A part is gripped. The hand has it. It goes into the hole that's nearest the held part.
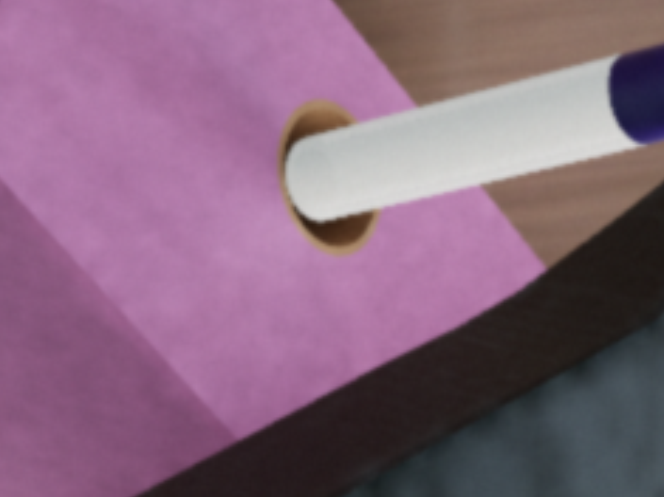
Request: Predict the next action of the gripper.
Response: Tilt the part's tail end 3° away from the camera, pivoting on its leading end. Move the part 3 mm away from the camera. Then push it straight in.
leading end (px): (315, 178)
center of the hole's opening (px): (330, 177)
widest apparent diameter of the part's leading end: 85 px
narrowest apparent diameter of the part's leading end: 58 px
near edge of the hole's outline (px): (286, 188)
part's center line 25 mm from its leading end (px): (623, 101)
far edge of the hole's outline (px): (373, 166)
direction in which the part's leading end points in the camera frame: [-0.76, 0.28, 0.59]
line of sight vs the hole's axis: 50°
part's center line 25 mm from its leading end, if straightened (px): (635, 97)
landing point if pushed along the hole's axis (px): (305, 181)
